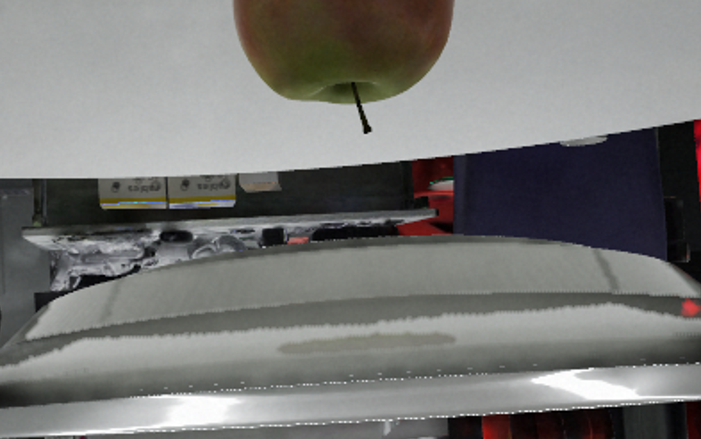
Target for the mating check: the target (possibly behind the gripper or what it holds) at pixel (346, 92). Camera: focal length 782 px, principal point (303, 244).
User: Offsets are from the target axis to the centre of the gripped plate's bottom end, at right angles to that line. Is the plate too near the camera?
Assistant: Yes
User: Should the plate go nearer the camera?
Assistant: No
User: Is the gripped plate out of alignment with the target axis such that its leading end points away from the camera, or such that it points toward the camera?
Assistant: Away
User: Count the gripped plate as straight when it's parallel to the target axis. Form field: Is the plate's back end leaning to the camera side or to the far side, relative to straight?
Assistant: The back end leans 12° to the camera side.
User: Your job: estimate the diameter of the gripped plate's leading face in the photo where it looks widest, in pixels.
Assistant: 540 px
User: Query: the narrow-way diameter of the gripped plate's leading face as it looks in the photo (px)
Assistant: 94 px
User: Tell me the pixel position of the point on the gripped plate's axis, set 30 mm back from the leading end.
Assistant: (360, 410)
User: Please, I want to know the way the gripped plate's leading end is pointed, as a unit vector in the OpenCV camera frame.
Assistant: [-0.05, -0.97, 0.24]
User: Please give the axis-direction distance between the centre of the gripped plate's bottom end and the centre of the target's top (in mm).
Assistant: 62.5 mm
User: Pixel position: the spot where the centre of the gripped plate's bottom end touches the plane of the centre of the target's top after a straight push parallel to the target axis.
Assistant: (336, 75)
